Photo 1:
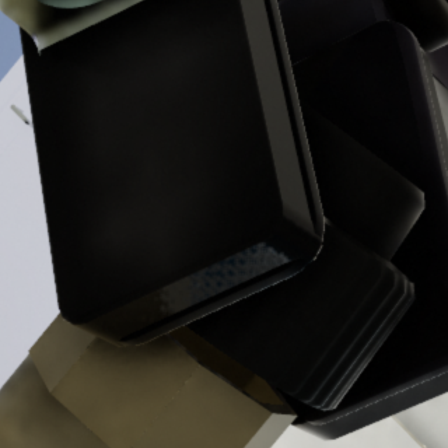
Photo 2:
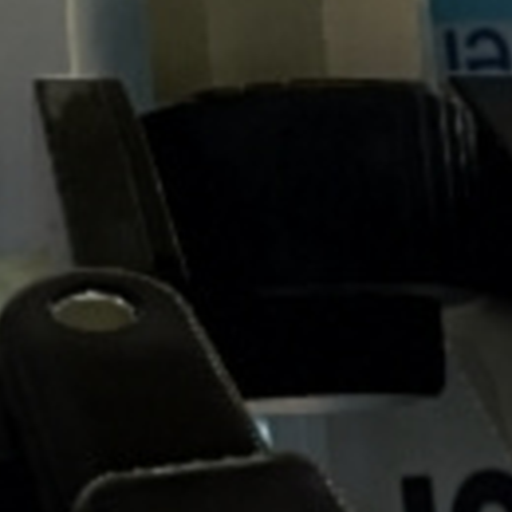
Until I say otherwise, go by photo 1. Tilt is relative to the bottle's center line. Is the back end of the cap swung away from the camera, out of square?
Yes

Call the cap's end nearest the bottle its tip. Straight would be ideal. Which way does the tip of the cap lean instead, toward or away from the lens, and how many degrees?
Toward the lens, 2°

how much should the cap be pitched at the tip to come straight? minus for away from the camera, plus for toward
-2°

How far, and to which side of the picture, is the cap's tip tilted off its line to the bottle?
3° to the right

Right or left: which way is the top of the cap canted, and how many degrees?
Left, 3 degrees
